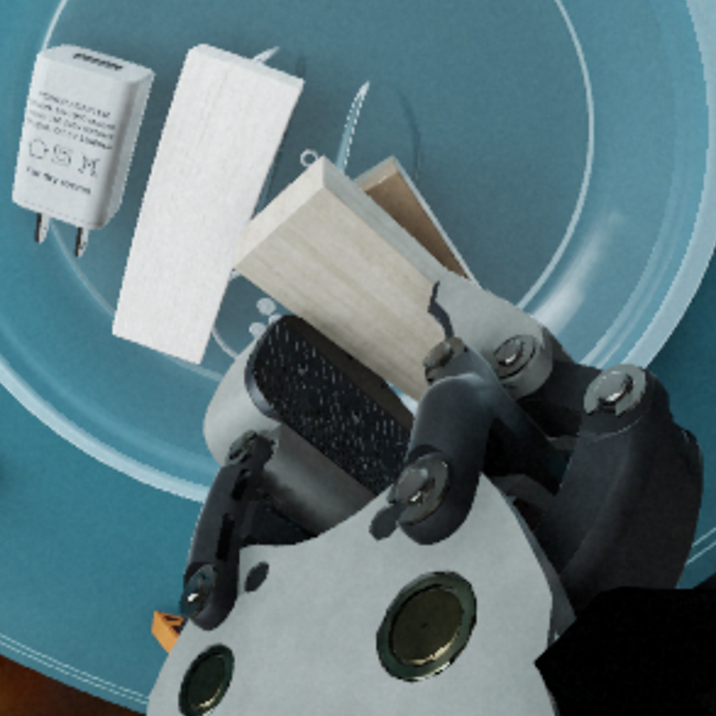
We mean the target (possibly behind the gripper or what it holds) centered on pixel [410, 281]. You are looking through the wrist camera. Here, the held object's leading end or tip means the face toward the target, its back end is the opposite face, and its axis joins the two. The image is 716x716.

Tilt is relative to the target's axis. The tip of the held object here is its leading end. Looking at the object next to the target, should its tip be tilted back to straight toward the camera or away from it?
Its tip should be tilted back away from the camera.
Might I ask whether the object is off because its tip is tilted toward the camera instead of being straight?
Yes
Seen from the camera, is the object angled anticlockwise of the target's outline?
Yes
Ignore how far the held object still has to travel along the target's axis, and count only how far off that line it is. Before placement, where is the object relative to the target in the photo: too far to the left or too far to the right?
It's too far to the left.
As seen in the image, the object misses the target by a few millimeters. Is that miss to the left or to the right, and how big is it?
To the left, 2.9 mm
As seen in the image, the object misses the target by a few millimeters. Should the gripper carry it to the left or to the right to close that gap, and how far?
To the right, 2.9 mm
